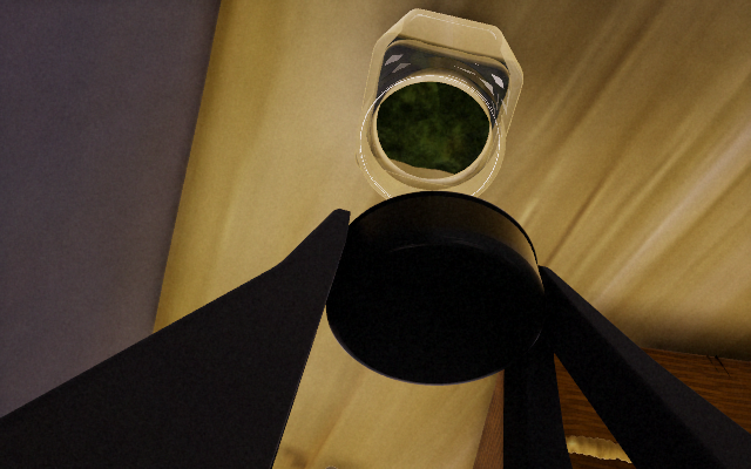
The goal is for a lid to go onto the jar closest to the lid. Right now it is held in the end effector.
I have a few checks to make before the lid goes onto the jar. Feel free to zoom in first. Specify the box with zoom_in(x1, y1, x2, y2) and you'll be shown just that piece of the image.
zoom_in(200, 0, 620, 420)
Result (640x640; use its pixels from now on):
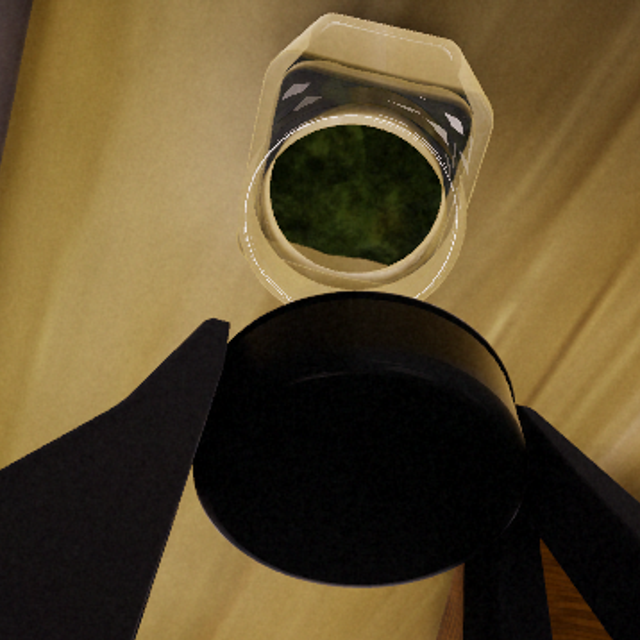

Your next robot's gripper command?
Swing the lid's tail end 4° left and 6° to the near side, pivoting on its leading end. Shift the lid 4 mm left and 18 mm to the near side. Then guide it straight on.
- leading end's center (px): x=354, y=420
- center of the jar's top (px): x=349, y=225
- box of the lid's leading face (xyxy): [203, 288, 513, 522]
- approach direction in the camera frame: [0.15, -0.50, 0.85]
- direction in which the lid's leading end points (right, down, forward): [0.08, -0.60, 0.80]
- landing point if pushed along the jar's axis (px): x=362, y=327
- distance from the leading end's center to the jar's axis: 19 mm
